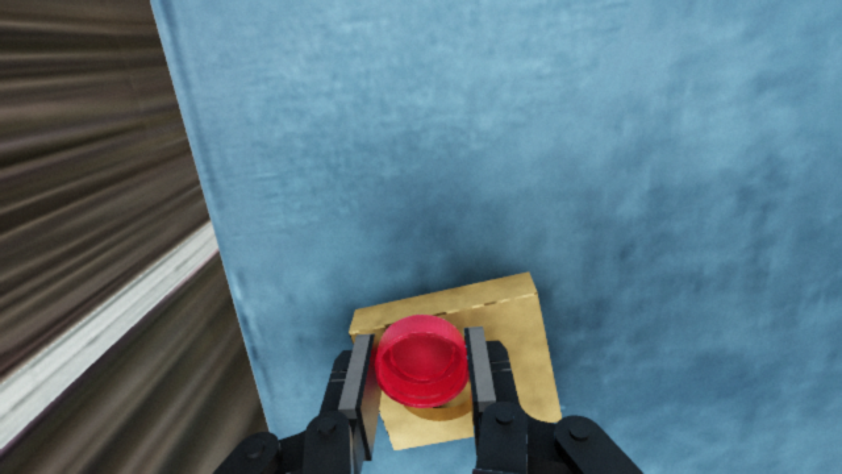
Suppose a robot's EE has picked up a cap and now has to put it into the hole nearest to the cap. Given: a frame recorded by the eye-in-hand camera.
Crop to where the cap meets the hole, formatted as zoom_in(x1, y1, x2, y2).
zoom_in(280, 200, 550, 470)
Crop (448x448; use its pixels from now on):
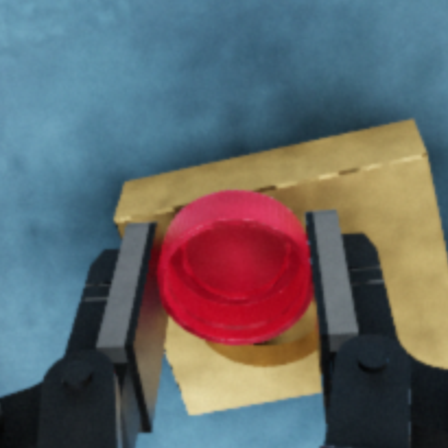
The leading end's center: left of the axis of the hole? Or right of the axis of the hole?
Left
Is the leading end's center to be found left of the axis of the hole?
Yes
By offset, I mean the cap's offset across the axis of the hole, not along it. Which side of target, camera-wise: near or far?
Near.
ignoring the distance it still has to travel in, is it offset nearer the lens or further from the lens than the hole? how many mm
nearer the lens, 23.3 mm
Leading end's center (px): [236, 248]
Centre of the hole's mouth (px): [264, 310]
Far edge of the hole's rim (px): [263, 366]
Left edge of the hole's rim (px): [190, 308]
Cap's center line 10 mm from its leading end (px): [235, 278]
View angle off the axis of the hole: 41°
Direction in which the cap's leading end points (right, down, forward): [0.01, -0.40, 0.91]
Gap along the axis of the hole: 7.4 mm
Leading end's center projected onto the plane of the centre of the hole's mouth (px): [236, 228]
